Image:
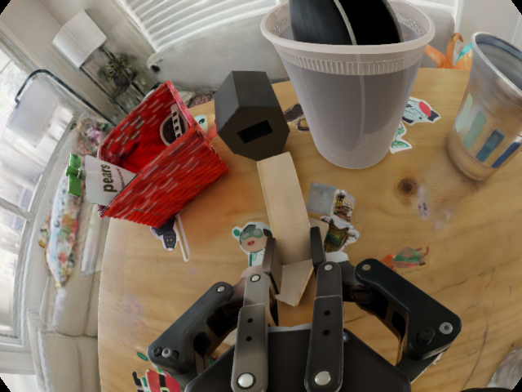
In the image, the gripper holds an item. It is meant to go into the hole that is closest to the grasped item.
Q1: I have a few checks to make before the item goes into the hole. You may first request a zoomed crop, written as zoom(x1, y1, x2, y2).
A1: zoom(140, 80, 340, 280)
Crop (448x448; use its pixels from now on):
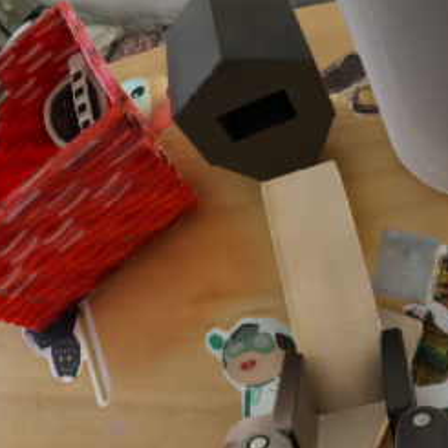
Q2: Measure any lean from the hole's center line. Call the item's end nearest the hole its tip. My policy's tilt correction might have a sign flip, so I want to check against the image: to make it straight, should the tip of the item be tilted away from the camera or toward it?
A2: The tip should be tilted away from the camera.
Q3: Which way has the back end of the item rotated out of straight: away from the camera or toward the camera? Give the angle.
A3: Away from the camera, 12°
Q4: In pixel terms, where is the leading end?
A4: [301, 179]
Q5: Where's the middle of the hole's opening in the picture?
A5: [257, 116]
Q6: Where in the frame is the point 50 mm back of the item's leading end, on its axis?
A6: [337, 324]
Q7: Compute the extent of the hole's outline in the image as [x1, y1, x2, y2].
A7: [215, 89, 298, 142]
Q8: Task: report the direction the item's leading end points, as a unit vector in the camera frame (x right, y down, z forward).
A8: [-0.20, -0.94, 0.28]
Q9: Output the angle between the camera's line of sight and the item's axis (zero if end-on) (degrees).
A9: 66°
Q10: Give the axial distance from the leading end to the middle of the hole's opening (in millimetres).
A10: 31.6 mm
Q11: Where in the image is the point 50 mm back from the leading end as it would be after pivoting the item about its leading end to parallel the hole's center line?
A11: [339, 316]
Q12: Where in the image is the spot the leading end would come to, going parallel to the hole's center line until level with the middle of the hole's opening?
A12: [282, 113]
